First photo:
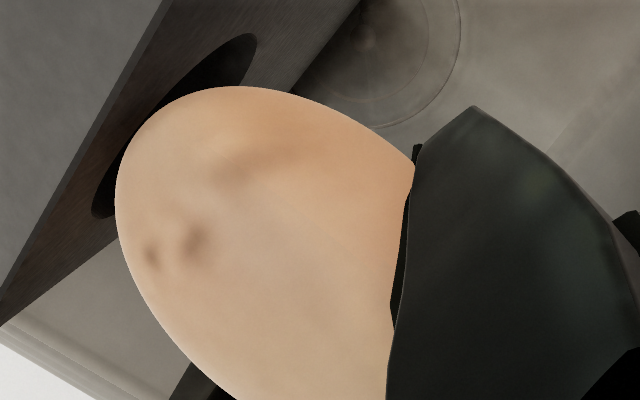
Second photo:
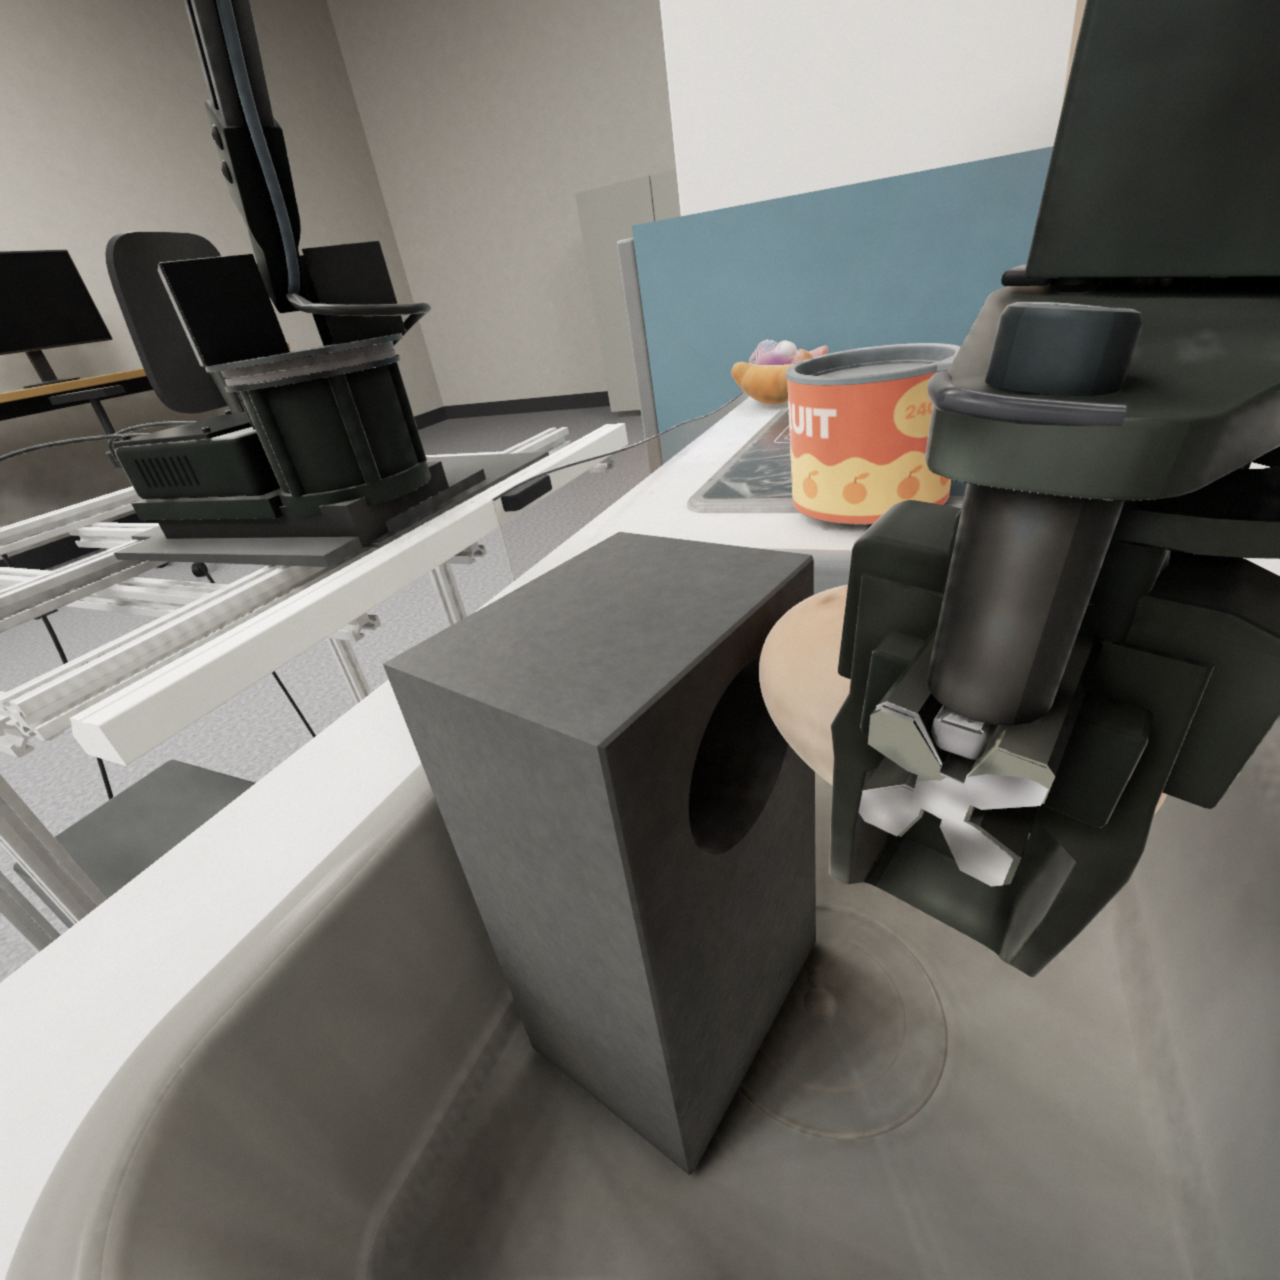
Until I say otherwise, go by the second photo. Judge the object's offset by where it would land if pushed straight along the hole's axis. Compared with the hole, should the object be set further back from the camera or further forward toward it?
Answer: Further back
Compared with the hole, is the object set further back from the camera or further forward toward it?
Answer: Further forward
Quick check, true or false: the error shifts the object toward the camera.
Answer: True
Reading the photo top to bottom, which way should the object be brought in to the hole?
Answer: Toward the bottom
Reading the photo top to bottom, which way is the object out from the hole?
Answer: Toward the top
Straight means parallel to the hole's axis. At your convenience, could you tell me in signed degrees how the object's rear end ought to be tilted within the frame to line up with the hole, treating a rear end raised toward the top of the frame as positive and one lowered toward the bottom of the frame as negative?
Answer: +8°
